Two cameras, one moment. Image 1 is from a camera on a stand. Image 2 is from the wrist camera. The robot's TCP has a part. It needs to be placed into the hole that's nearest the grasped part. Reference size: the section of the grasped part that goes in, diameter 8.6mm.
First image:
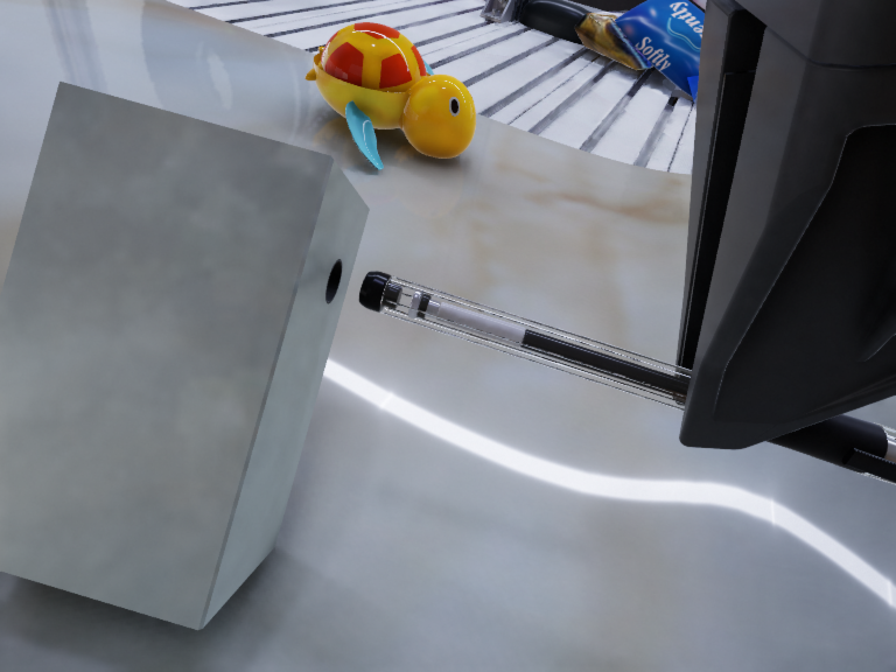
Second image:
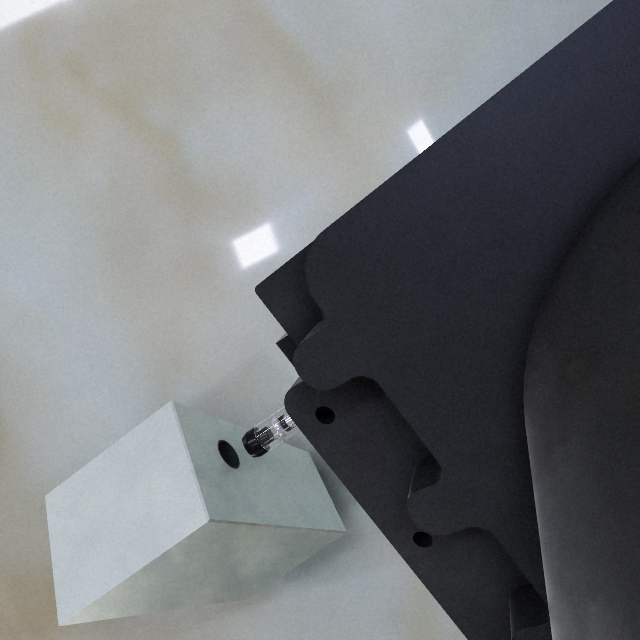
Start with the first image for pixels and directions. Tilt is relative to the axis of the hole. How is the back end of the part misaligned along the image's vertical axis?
Tilted down

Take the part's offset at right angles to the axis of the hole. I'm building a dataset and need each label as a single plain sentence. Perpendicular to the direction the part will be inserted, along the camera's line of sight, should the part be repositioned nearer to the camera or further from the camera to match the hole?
It should be repositioned further from the camera.

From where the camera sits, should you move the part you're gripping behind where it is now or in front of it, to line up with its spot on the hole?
Behind

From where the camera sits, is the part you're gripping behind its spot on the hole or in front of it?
In front
